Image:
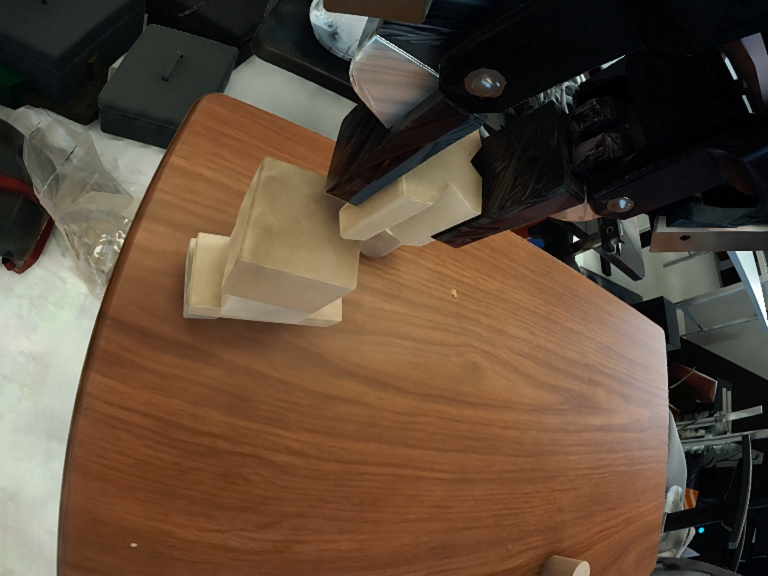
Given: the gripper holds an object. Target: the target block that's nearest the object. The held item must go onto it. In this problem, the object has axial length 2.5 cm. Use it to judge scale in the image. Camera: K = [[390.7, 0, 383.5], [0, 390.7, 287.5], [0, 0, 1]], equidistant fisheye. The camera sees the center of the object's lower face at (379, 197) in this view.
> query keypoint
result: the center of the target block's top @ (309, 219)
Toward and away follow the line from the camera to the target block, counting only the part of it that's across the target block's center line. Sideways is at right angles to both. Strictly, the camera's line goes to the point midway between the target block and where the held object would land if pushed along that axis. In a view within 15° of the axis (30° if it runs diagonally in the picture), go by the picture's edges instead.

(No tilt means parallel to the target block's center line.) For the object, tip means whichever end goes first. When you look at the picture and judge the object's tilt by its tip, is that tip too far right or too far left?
The tip is too far left.
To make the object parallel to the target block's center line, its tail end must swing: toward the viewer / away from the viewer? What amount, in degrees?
Away, 2°
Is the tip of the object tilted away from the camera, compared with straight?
Yes
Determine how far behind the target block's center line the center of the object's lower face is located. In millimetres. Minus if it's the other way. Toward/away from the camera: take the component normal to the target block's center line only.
14.8
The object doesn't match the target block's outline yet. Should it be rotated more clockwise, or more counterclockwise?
It should be rotated more clockwise.
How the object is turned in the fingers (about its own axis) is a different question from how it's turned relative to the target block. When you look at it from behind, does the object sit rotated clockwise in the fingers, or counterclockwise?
counterclockwise
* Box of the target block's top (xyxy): [237, 153, 367, 290]
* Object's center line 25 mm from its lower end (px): (447, 153)
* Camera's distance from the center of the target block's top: 9.4 cm
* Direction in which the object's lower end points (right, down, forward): [-0.55, 0.18, 0.82]
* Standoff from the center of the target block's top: 7.2 mm
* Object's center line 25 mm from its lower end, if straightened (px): (442, 143)
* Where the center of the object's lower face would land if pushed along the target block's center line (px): (366, 209)
